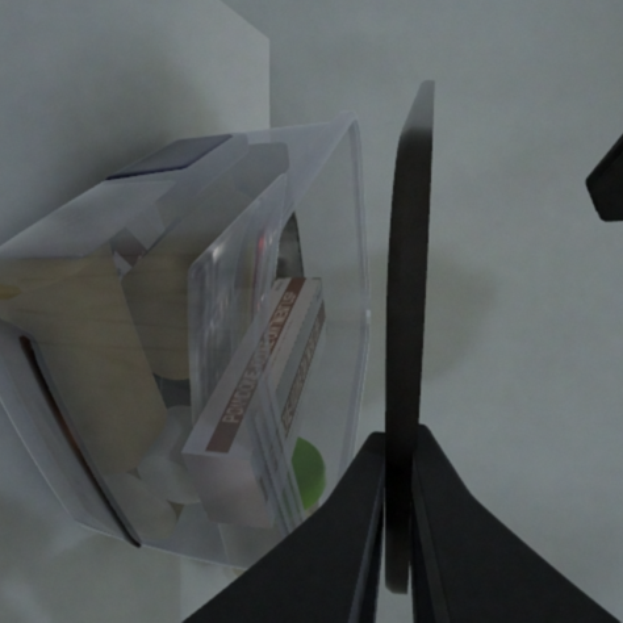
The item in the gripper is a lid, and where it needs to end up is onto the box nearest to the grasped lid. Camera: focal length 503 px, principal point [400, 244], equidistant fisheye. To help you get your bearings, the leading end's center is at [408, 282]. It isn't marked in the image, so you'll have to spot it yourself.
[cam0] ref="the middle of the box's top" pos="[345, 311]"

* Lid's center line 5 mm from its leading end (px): [422, 283]
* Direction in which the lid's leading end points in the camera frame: [-1.00, -0.05, 0.05]
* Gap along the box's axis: 2.37 cm
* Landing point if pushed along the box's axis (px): [342, 282]
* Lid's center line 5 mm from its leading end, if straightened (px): [423, 282]

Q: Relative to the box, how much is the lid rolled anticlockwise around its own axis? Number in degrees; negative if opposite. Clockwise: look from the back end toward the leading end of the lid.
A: -1

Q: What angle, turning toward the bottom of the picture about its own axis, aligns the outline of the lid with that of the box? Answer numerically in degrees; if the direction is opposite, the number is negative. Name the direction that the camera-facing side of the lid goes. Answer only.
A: 1

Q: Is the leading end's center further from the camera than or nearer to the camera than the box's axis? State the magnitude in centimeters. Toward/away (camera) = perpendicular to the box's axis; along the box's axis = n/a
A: Can't tell exactly from this view: probably between 1.30 cm nearer and 0.10 cm further. I'd look again from closer, or from another side.

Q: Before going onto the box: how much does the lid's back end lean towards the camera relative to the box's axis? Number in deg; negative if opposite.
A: 1

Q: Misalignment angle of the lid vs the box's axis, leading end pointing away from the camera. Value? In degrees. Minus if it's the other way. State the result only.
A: 1

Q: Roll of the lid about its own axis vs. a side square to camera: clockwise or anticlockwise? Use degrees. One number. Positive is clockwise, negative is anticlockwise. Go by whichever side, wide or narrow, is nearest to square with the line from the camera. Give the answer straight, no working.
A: -27

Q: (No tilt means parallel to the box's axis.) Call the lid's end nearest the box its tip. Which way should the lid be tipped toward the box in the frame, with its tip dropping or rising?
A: dropping
